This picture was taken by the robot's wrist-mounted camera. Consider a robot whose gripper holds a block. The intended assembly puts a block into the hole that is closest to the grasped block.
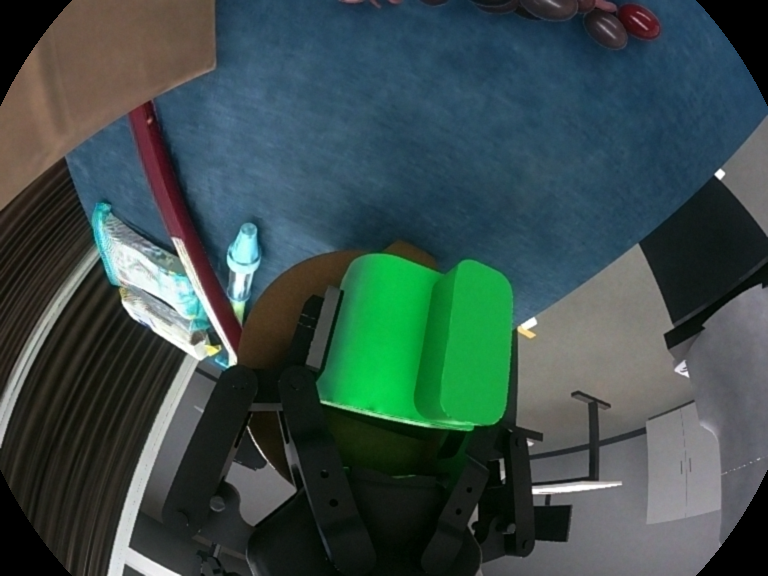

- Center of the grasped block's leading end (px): (385, 354)
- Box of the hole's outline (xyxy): [311, 295, 446, 442]
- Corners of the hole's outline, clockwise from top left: (351, 295), (446, 339), (429, 442), (311, 403)
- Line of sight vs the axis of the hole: 30°
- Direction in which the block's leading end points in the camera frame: [-0.33, 0.37, 0.87]
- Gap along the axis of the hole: 7 mm
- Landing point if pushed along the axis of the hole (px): (379, 358)
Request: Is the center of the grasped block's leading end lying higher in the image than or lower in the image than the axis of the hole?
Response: Higher
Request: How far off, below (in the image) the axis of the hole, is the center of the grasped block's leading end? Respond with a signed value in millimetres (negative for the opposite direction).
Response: -4
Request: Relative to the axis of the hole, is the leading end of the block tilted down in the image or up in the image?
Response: Up
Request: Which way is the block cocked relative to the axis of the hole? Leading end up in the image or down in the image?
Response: Up
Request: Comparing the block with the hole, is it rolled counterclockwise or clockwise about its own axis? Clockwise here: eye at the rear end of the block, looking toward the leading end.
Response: Counterclockwise
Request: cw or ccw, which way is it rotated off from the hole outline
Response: ccw
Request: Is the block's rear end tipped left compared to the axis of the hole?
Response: Yes
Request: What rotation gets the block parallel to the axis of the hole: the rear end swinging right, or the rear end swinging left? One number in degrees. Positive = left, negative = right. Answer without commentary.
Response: -5
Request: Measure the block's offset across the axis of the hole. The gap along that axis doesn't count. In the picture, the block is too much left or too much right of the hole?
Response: Too much left
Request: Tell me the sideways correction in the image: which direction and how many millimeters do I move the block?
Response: Right, 5 mm
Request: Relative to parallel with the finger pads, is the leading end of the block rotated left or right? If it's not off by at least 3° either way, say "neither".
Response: neither
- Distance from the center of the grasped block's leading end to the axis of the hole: 7 mm
